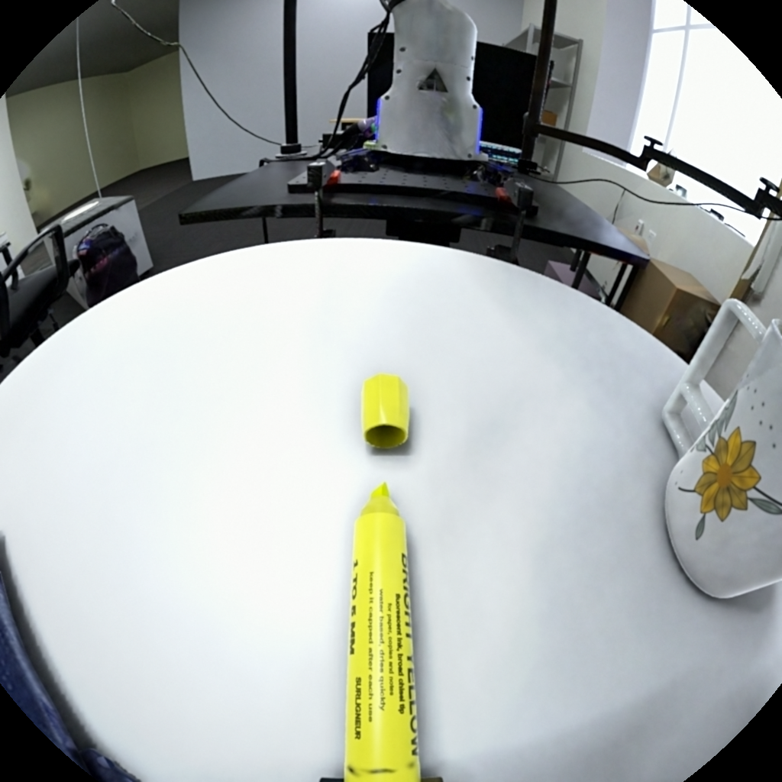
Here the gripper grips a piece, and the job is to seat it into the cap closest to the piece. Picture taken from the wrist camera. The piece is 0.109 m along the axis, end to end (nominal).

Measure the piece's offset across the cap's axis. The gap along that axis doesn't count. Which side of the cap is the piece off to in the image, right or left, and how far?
Left, 2 mm
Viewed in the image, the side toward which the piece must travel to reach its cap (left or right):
Right
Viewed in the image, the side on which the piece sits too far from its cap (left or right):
Left
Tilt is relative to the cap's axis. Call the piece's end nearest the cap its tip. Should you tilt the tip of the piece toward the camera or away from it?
toward
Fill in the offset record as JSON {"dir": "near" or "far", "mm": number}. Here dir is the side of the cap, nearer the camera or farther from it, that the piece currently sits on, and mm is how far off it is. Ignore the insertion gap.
{"dir": "far", "mm": 4}
